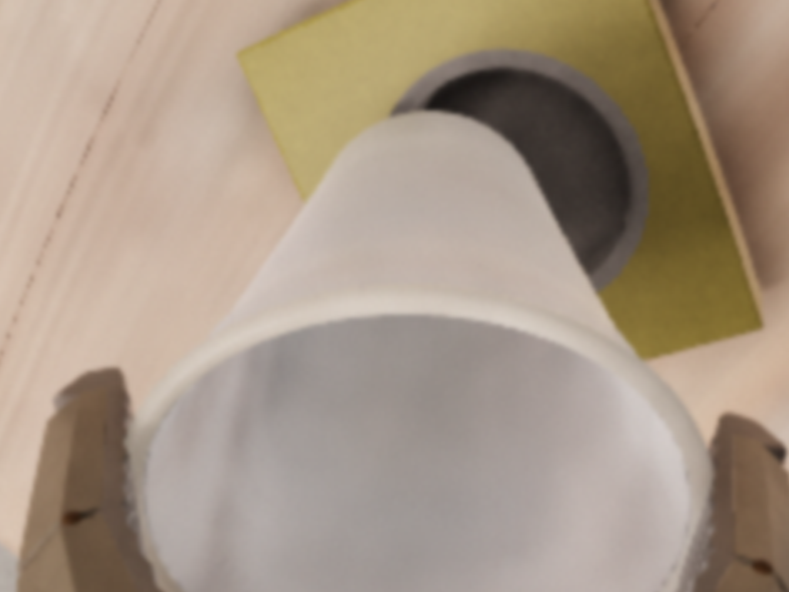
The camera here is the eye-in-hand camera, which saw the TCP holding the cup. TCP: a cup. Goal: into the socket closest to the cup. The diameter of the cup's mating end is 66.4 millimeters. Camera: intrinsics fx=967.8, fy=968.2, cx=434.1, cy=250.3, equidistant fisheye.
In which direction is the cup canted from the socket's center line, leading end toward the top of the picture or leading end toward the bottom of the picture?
Up
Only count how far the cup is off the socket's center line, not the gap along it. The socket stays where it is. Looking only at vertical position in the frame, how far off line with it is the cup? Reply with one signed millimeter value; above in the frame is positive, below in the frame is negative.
-5.0 mm
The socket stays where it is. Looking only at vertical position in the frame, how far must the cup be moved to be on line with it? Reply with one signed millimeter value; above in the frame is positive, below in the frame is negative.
+5.0 mm
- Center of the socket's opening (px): [508, 188]
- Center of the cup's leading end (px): [430, 209]
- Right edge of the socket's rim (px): [630, 200]
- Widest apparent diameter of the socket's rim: 243 px
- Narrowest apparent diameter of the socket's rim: 224 px
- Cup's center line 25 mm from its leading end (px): [428, 253]
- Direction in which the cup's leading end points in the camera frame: [0.01, -0.50, 0.86]
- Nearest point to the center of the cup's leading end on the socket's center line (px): [501, 199]
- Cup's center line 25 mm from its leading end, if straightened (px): [403, 240]
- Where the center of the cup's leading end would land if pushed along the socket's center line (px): [439, 197]
